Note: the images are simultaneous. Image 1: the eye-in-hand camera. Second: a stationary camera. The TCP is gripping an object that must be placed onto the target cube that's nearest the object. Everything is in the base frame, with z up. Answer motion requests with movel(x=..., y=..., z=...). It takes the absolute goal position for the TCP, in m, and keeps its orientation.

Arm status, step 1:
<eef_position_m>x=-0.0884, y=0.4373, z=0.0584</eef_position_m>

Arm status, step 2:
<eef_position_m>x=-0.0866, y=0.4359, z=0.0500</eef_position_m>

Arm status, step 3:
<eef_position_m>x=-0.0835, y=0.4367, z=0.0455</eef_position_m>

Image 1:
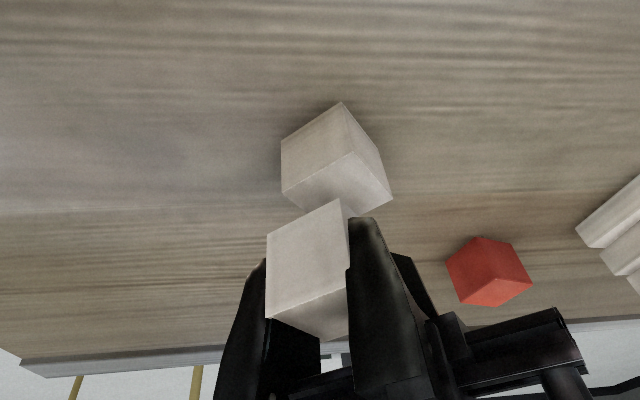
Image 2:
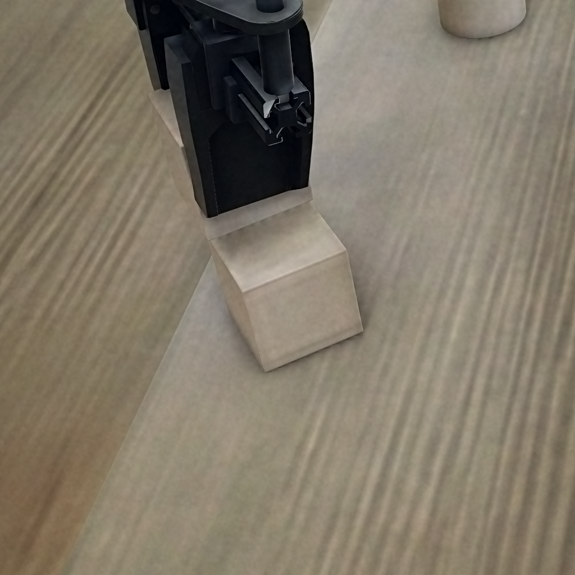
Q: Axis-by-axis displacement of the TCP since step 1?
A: x=0.0049, y=-0.0006, z=-0.0129
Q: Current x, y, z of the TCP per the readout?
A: x=-0.0835, y=0.4367, z=0.0455
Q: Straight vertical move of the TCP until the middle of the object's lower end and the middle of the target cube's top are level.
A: movel(x=-0.0835, y=0.4367, z=0.0344)
